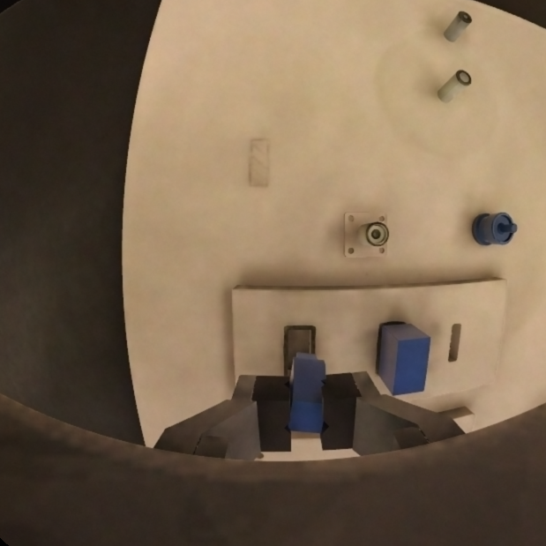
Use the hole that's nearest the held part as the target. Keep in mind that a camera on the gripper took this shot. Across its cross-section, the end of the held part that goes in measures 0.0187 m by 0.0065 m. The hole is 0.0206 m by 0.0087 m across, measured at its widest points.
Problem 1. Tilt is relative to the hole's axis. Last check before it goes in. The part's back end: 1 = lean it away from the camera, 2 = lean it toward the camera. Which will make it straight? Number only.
1
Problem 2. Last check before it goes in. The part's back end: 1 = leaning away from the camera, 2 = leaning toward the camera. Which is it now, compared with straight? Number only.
2
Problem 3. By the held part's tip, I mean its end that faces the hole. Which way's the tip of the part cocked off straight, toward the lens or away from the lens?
Away
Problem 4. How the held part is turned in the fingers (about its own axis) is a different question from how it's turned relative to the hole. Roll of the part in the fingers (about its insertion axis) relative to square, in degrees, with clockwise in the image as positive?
9°
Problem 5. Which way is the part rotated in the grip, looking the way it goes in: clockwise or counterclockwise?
clockwise
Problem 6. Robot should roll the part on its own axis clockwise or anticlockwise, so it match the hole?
anticlockwise
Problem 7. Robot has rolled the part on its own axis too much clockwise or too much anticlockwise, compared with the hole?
clockwise
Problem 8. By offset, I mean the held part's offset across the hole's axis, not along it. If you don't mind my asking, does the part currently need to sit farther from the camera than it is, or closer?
closer
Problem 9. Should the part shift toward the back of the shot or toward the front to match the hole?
Toward the front
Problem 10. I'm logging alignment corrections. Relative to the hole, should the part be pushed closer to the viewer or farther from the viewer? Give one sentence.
It should be pushed closer to the viewer.
